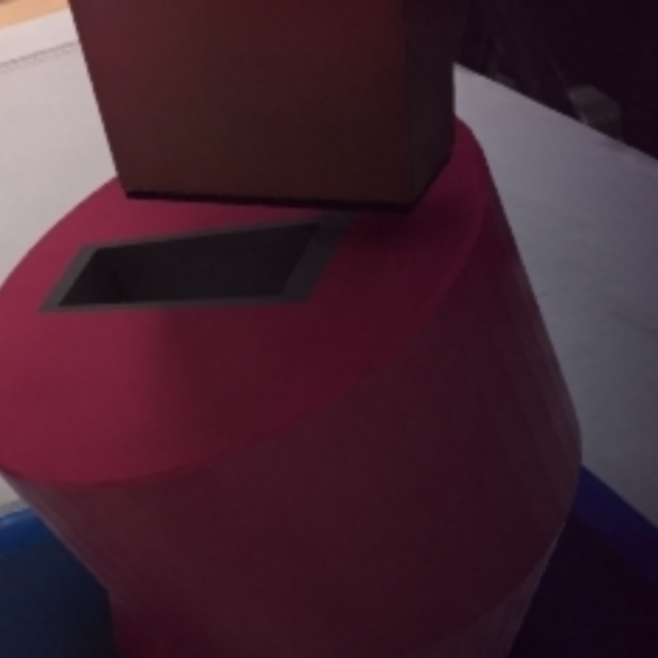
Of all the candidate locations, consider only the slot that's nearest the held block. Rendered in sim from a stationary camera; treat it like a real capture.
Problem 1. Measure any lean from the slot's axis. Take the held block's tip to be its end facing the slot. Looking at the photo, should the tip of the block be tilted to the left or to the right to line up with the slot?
To the right.
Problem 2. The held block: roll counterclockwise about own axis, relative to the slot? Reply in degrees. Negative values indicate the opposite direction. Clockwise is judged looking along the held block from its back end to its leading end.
-1.5
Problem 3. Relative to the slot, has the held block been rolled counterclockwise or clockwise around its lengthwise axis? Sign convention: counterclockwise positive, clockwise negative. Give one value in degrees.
-1.5
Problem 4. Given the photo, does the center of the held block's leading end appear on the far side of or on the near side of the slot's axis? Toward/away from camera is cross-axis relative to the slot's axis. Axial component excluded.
Near side
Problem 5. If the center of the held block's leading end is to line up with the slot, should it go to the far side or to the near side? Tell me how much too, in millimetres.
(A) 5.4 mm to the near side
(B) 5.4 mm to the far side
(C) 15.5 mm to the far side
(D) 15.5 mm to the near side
B
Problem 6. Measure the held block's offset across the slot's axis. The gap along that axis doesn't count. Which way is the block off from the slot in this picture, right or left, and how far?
Right, 13.7 mm
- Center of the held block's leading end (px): [272, 180]
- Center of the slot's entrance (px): [174, 268]
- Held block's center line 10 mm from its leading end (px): [258, 93]
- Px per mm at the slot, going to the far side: 4.3
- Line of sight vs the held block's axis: 60.9°
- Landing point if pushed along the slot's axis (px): [297, 226]
